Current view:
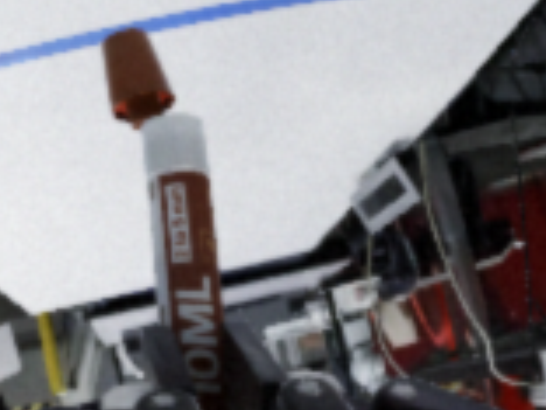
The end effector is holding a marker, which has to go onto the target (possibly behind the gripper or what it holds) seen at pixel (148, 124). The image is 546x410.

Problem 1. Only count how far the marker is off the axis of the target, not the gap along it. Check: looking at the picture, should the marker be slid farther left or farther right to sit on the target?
Farther left

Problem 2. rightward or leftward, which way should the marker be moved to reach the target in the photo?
leftward

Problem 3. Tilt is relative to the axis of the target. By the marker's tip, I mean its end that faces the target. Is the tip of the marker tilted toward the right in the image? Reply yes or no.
yes

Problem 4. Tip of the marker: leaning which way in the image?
Right

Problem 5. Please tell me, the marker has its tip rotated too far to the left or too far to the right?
Too far to the right.
